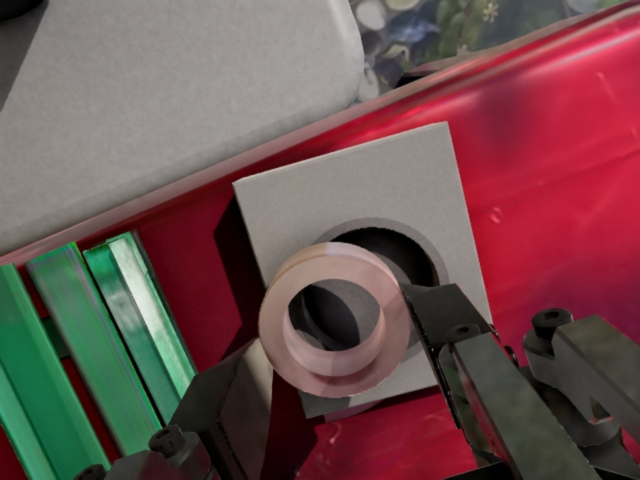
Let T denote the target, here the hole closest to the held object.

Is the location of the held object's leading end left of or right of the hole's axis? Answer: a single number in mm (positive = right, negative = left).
-12.3
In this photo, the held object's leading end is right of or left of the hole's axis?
Left
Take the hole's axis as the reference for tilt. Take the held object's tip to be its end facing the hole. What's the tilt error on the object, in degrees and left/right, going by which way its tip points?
2° right
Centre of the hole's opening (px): (370, 295)
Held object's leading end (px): (334, 308)
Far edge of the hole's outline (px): (384, 359)
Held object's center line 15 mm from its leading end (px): (333, 326)
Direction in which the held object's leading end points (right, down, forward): [0.03, -0.20, 0.98]
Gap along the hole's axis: 9.5 mm
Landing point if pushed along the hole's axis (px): (333, 298)
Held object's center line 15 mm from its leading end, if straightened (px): (335, 326)
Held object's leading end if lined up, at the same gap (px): (374, 305)
